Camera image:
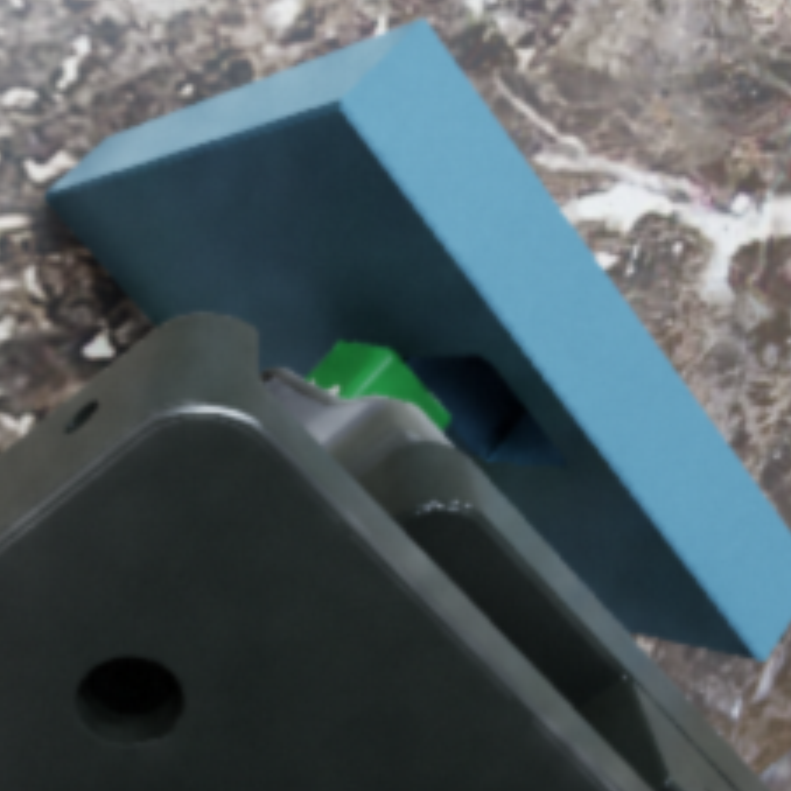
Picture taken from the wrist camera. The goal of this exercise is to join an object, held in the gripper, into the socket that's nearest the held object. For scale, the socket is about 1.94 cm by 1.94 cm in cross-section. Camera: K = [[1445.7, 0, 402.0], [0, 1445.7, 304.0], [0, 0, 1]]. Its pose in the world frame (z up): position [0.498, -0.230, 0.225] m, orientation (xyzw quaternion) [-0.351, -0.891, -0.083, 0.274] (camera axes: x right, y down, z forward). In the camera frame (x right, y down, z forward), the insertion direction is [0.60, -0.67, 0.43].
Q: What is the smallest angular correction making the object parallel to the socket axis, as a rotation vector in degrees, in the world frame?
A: [0, -8, -3]

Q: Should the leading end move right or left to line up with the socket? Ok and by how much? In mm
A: right, 11.1 mm

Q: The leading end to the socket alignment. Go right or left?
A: right

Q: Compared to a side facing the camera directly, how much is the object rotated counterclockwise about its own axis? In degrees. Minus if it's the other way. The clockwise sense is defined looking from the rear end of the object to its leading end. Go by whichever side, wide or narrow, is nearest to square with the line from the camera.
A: -25

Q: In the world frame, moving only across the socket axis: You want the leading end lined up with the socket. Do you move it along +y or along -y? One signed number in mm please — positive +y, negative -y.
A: 8.7

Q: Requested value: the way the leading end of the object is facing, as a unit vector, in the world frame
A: [-0.99, -0.06, 0.13]

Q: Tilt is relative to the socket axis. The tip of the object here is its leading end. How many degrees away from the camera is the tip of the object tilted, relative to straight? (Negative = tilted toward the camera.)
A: -8°

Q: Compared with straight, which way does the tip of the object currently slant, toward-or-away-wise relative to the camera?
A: Toward the camera

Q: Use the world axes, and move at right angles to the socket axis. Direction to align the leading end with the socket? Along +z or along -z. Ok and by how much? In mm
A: +z, 7.5 mm

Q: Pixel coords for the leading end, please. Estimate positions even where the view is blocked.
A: (398, 376)

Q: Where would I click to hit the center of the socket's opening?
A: (482, 411)

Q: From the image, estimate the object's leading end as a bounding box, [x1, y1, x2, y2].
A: [340, 335, 457, 419]

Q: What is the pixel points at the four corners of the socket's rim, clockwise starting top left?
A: (397, 357), (485, 354), (572, 468), (480, 461)

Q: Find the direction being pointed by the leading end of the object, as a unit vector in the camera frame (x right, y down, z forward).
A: [0.63, -0.71, 0.30]

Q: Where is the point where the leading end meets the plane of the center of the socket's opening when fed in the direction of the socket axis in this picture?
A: (410, 362)

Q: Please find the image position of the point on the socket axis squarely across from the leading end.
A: (470, 426)
